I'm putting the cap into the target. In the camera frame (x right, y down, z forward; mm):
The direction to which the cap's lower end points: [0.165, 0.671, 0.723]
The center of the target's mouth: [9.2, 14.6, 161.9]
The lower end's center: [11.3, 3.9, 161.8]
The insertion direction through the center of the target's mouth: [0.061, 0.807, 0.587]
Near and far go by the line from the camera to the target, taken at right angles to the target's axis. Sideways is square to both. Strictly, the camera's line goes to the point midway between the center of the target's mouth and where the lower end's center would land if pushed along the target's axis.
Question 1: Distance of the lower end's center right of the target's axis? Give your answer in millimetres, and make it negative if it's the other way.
+2
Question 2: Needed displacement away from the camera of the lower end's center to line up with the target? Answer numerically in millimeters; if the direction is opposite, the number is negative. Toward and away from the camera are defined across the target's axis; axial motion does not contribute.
-6
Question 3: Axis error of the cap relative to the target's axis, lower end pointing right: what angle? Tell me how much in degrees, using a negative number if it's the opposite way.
+6
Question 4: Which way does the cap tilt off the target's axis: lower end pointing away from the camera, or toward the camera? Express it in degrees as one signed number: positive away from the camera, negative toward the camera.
+11
